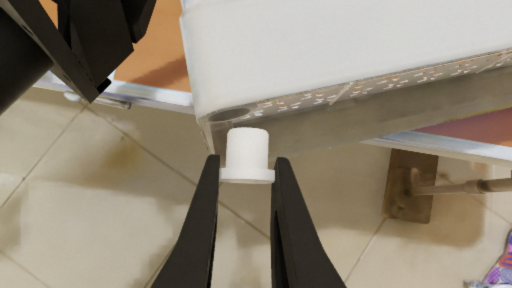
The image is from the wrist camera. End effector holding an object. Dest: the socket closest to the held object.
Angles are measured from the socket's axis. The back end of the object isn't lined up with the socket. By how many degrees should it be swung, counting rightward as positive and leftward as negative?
+15°
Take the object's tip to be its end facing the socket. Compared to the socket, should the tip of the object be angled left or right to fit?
Left.
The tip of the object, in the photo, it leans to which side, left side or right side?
right
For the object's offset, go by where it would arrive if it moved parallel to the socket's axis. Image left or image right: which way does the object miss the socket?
Image right
